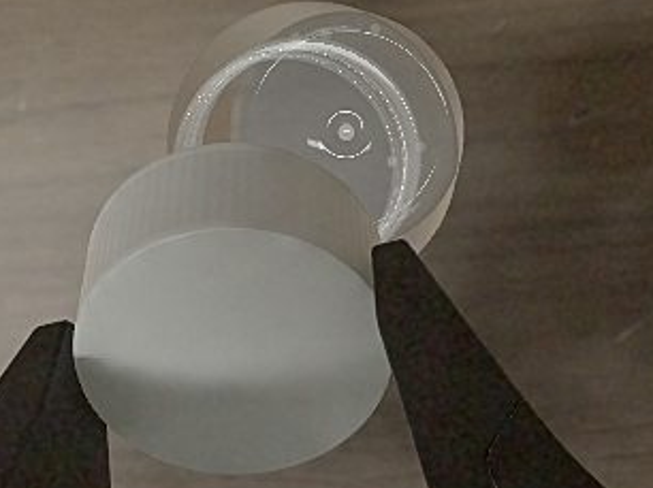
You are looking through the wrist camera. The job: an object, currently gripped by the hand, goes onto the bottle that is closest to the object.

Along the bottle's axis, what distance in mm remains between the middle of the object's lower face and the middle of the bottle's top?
Can't tell exactly when looking along the axis: about 4 to 21 mm. A side view would help.
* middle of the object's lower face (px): (237, 271)
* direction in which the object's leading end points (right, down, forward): [-0.07, -0.62, 0.78]

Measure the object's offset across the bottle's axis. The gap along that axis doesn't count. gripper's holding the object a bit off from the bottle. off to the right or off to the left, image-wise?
to the left

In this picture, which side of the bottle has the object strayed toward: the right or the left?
It has strayed toward the left.

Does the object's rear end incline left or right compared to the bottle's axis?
right
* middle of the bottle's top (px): (285, 168)

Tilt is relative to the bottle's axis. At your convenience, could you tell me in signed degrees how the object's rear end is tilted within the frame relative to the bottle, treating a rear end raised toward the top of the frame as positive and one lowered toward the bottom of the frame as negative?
-25°
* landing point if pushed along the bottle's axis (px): (256, 254)

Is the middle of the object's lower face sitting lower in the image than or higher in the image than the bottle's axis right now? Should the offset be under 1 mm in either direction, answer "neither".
lower

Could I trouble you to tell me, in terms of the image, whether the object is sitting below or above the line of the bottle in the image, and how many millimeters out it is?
Below, 11.5 mm
